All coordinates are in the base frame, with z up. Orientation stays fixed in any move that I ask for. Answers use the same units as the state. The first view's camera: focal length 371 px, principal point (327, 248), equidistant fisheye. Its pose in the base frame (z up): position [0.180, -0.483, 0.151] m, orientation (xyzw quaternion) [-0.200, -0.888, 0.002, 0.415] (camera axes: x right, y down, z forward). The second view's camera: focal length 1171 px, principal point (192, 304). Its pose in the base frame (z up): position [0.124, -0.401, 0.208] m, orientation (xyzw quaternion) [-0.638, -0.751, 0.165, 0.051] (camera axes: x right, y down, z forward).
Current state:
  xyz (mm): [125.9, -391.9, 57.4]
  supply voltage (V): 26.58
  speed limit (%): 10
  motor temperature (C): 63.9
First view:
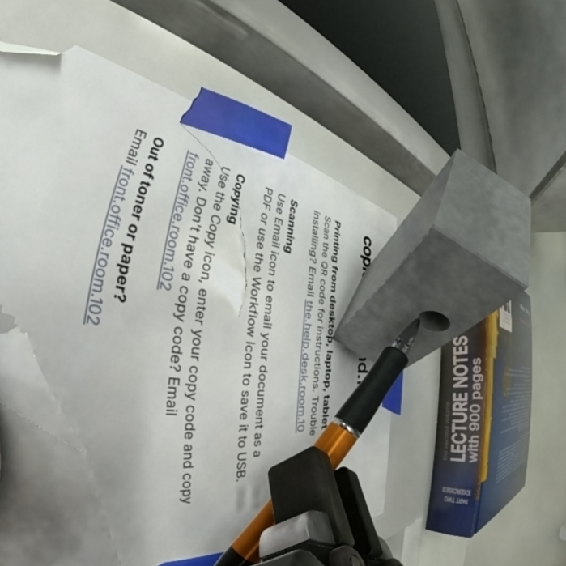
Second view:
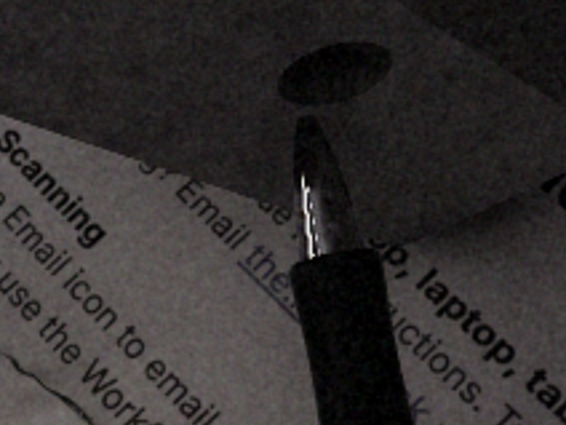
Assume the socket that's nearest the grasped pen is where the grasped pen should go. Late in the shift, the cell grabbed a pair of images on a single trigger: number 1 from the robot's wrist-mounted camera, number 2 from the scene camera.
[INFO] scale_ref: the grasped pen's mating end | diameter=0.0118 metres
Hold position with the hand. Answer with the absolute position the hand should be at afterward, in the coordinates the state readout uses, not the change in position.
[125.9, -391.9, 57.4]
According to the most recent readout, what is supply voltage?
26.58 V
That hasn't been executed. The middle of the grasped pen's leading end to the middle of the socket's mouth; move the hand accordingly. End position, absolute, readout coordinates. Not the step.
[122.2, -388.7, 62.4]
